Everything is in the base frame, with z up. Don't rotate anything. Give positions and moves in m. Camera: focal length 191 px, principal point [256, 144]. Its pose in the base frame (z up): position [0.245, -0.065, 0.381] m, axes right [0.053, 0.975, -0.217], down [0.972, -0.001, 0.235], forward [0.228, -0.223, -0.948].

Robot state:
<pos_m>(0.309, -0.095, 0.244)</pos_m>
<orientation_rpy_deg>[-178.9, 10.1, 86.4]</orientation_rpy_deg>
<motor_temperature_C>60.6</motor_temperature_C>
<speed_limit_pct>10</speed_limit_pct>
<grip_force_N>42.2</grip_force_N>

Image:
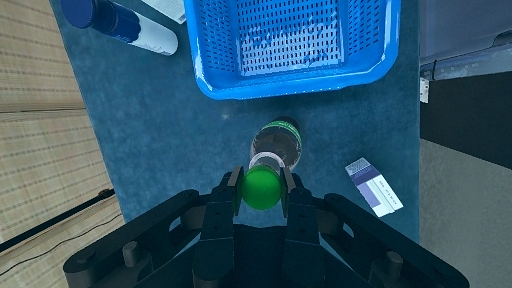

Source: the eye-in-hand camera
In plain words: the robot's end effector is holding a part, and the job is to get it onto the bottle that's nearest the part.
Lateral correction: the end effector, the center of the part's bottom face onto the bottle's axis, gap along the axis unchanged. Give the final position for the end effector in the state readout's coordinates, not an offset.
(0.306, -0.095, 0.244)
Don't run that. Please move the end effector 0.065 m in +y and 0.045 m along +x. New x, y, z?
(0.354, -0.030, 0.244)
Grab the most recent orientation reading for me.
[-178.9, 10.1, 86.4]
